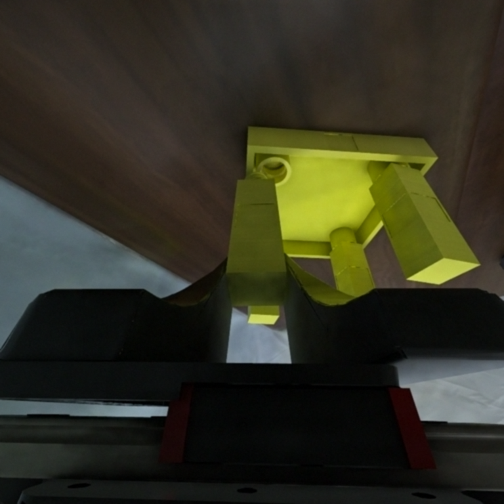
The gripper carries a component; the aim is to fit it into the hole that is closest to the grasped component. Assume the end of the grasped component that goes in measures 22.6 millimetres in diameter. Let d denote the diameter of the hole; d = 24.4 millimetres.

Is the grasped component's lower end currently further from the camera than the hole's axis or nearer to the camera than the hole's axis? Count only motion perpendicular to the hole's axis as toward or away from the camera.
Further
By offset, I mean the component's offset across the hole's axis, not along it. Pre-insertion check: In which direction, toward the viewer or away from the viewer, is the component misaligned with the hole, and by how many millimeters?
Away from the viewer, 5.5 mm
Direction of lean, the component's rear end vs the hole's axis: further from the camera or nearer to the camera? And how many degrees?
12 degrees nearer
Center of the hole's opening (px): [273, 172]
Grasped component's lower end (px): [256, 181]
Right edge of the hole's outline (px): [287, 172]
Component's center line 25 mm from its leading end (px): [256, 195]
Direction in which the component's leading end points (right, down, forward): [0.01, -0.69, 0.72]
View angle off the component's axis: 27 degrees
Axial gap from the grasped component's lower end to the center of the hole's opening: 4.0 mm
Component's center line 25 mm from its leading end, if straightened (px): [256, 200]
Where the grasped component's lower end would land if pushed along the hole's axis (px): [256, 178]
